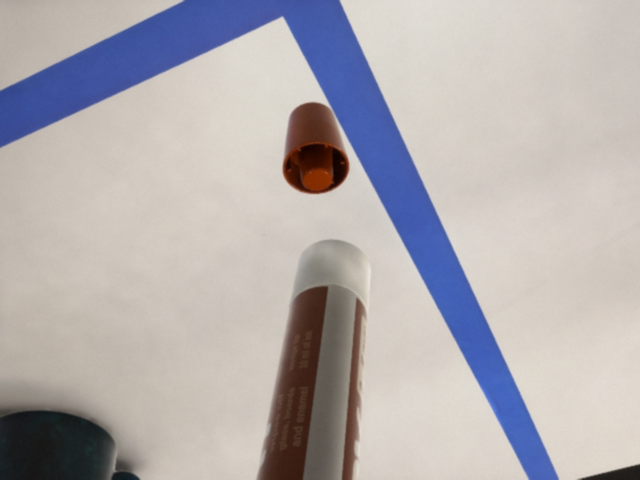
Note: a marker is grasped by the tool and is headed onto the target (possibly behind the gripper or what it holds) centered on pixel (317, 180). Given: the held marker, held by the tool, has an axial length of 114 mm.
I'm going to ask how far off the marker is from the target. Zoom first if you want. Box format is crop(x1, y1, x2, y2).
crop(200, 90, 530, 420)
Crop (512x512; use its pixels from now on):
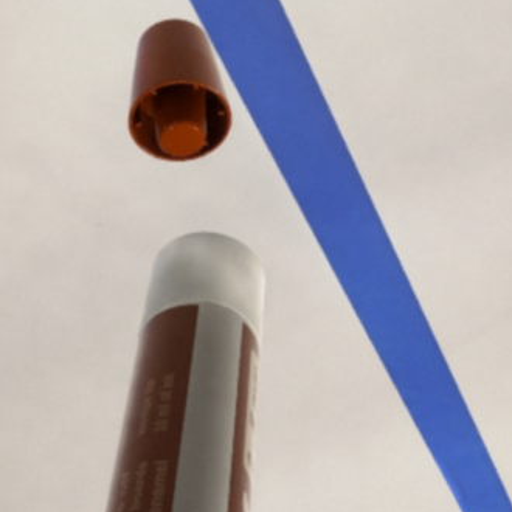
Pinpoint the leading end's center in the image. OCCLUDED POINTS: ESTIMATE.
[207, 276]
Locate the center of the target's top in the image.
[181, 140]
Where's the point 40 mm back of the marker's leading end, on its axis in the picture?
[182, 472]
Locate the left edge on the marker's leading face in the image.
[151, 277]
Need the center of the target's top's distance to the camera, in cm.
19.6 cm
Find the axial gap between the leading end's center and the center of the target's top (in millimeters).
35.6 mm
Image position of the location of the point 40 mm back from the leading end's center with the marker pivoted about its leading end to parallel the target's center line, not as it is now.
[229, 502]
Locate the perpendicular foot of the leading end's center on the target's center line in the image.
[194, 286]
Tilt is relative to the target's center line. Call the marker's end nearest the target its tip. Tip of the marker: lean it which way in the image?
Left
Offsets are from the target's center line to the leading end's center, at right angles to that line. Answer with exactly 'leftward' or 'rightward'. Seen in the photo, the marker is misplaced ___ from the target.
rightward
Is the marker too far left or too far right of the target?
right
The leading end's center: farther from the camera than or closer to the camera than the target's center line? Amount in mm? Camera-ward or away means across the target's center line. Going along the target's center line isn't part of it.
Closer, 2.0 mm
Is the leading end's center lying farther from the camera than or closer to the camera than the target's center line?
Closer
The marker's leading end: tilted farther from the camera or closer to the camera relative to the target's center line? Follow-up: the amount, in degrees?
Farther, 9°
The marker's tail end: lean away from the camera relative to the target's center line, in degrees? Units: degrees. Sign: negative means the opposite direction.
-9
